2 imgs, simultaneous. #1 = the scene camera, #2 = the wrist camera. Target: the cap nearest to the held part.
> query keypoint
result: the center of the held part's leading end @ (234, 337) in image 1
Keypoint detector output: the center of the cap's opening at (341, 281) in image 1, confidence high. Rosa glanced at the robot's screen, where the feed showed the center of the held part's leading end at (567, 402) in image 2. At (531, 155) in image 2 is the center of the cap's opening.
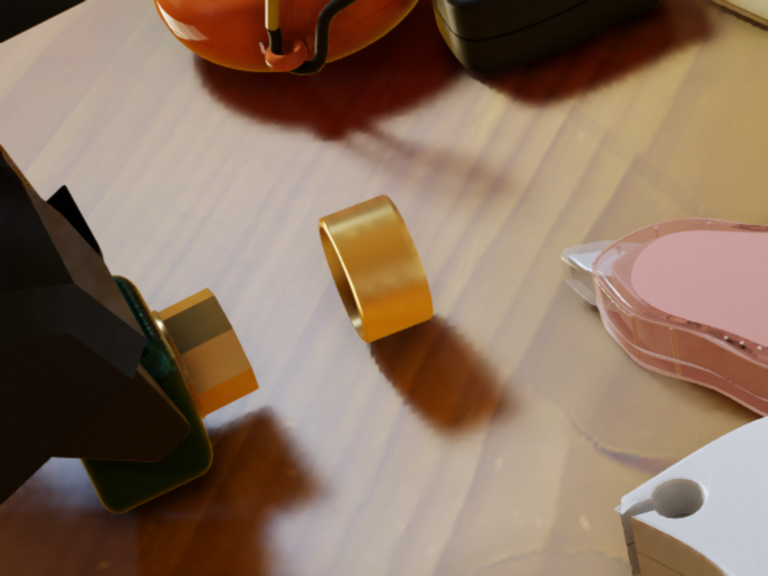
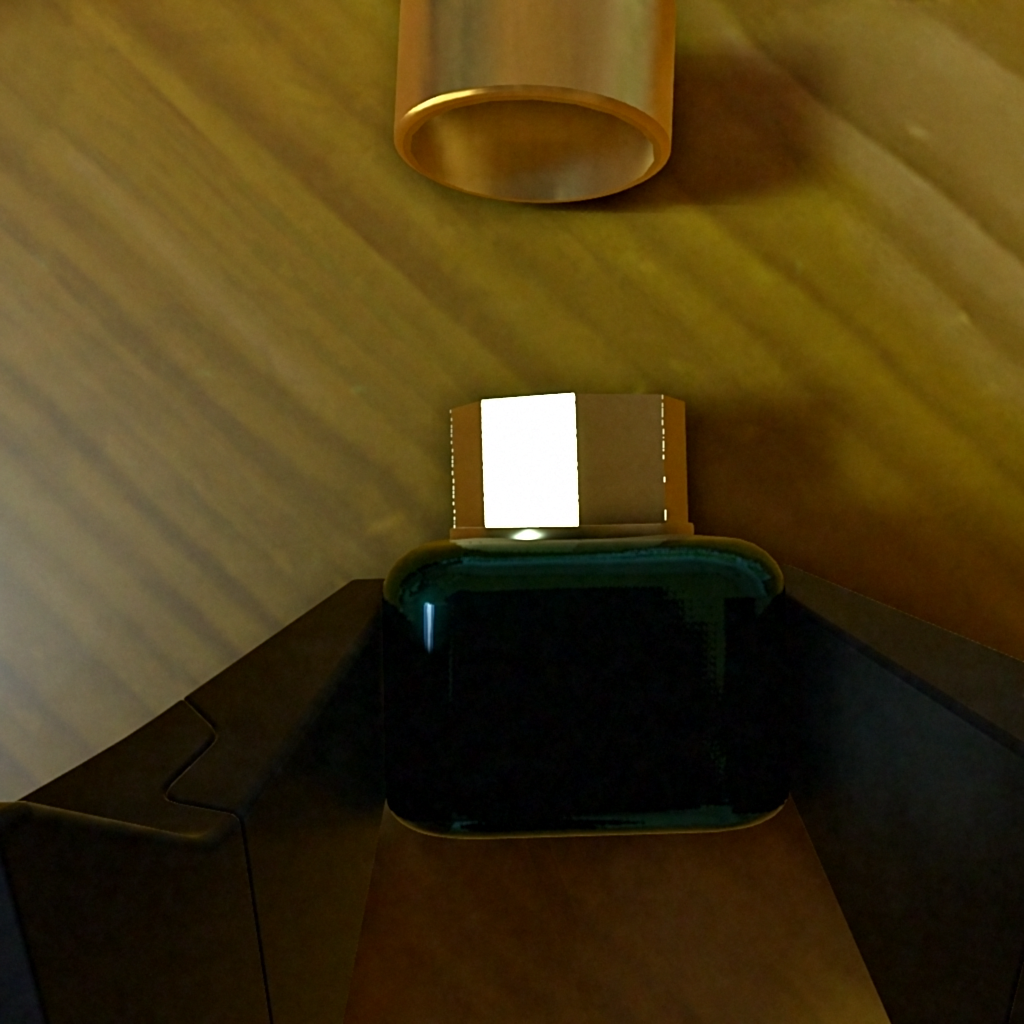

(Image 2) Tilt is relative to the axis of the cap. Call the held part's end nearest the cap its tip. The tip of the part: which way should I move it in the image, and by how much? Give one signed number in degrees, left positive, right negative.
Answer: -4°
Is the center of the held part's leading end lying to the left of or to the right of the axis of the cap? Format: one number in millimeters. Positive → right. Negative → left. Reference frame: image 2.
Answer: 5
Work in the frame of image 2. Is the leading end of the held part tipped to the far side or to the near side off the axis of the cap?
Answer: near side
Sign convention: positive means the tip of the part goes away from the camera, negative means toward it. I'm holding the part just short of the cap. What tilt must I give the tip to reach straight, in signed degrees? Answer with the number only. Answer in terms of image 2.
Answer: 2
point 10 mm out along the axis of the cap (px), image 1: (300, 297)
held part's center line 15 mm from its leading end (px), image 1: (173, 365)
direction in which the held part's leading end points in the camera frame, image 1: [0.89, -0.42, 0.15]
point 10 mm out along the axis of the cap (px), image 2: (527, 244)
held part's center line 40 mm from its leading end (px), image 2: (575, 768)
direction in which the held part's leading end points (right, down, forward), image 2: [-0.02, -1.00, 0.01]
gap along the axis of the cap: 27 mm
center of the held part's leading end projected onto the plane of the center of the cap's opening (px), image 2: (577, 158)
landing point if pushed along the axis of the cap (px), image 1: (348, 293)
